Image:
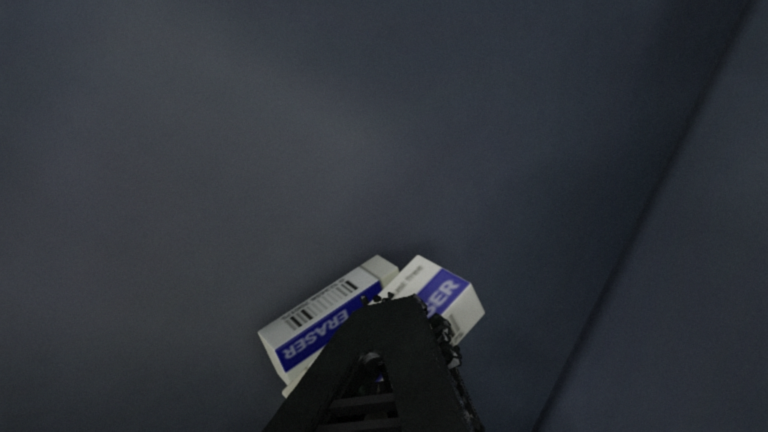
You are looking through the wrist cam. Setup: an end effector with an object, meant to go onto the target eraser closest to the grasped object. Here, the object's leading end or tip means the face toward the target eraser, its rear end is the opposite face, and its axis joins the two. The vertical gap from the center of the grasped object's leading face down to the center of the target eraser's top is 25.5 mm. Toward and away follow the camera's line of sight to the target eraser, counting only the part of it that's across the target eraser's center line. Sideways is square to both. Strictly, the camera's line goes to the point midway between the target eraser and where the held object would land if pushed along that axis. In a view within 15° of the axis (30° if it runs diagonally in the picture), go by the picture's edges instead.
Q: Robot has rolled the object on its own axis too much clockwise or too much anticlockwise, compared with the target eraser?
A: anticlockwise

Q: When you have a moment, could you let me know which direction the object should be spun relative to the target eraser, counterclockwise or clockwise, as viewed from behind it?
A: Clockwise

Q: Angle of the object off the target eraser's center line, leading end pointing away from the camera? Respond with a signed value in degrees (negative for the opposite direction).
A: -1

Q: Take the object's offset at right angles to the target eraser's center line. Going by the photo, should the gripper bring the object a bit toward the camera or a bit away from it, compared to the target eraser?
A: A bit away from the camera, 20.8 mm.
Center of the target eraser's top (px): [348, 328]
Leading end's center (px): [362, 332]
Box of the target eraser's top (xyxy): [272, 265, 411, 395]
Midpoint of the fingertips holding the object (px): [400, 318]
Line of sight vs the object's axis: 47 degrees
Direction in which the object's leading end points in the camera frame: [-0.61, -0.30, 0.74]
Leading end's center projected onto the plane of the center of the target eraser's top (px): [307, 286]
